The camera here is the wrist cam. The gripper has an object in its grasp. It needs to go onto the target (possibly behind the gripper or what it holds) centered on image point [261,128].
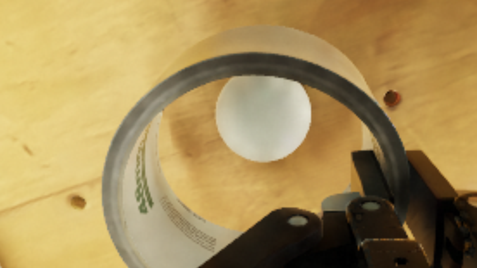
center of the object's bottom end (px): (258, 142)
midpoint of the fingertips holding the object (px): (386, 175)
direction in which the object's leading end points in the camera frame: [0.00, -0.37, 0.93]
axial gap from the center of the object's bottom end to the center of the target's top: 2.6 mm
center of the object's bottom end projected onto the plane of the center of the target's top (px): (258, 140)
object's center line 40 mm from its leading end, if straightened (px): (253, 184)

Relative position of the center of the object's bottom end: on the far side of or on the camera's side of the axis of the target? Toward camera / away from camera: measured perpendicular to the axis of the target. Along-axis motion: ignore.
far side

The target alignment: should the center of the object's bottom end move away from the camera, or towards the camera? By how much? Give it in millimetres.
towards, 5.2 mm

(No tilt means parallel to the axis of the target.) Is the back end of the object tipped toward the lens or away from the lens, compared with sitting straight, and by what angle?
Away from the lens, 2°

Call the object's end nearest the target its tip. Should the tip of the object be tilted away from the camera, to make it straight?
Yes
